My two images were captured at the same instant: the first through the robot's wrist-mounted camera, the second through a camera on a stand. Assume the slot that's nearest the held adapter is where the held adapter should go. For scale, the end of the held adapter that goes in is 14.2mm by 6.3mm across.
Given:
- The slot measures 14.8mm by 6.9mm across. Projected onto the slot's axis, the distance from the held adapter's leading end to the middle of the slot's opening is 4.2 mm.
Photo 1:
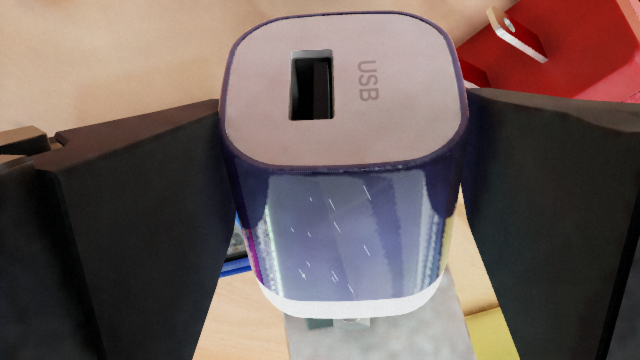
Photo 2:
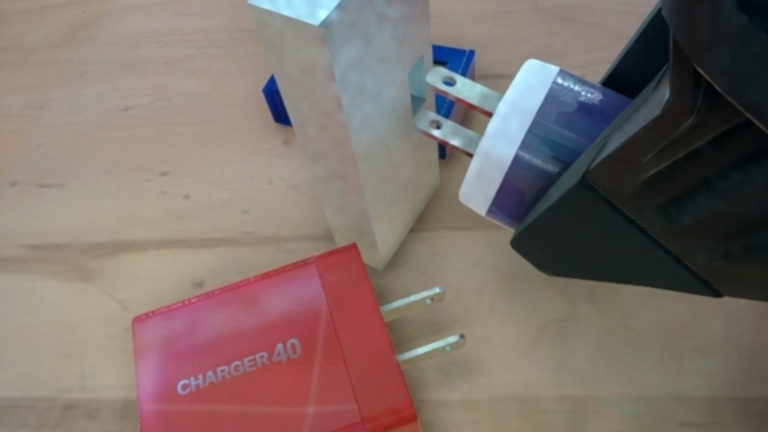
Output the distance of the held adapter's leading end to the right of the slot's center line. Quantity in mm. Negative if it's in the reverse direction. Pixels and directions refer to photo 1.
6.1
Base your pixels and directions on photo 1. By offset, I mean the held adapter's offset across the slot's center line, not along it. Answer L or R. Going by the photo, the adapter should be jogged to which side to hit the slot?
L
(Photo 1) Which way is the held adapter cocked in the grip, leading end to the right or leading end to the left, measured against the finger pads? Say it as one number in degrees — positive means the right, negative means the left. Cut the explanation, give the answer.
0
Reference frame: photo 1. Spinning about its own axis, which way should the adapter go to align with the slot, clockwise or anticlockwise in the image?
It should go anticlockwise.
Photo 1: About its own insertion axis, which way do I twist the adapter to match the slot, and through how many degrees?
Counterclockwise, through 10 degrees.
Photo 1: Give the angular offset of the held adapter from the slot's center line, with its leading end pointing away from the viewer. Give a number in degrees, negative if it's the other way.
-11
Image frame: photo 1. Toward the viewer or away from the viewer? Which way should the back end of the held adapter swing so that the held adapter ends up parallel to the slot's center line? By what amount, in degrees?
toward, 11°
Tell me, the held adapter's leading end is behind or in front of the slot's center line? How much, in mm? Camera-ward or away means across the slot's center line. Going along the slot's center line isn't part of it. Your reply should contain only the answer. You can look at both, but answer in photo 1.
in front, 1.9 mm
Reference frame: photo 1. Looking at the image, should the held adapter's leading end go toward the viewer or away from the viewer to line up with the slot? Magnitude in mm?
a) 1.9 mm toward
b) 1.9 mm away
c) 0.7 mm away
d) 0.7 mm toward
b
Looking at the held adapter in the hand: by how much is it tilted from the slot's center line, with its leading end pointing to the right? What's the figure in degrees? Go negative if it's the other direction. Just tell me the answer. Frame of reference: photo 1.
6
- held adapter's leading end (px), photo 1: (350, 295)
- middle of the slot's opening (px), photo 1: (318, 289)
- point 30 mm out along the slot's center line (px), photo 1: (322, 220)
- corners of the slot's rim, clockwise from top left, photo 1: (294, 257), (329, 251), (344, 324), (307, 330)
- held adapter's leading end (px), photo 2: (422, 97)
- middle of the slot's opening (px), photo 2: (418, 87)
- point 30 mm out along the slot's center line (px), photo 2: (542, 131)
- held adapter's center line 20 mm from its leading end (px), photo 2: (506, 137)
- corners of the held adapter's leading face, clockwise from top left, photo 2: (435, 64), (421, 112), (410, 128), (422, 80)
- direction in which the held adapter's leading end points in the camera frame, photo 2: [-0.88, -0.45, 0.16]
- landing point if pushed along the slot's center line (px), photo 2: (405, 91)
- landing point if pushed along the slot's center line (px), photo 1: (349, 303)
